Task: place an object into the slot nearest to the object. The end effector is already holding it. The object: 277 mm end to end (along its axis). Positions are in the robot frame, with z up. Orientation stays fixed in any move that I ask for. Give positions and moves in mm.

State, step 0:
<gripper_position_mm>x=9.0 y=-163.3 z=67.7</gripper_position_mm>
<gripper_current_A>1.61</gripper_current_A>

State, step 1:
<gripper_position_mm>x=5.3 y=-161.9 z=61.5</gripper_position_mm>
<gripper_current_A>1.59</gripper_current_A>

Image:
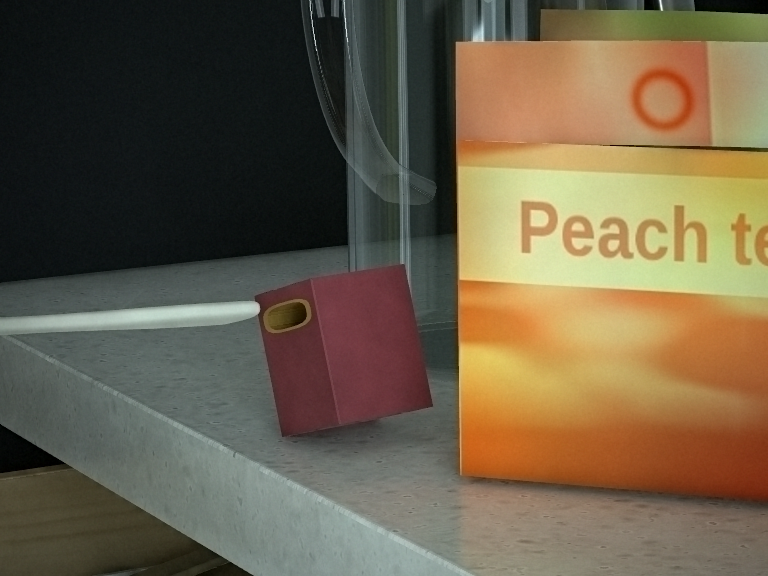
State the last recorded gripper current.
1.59 A
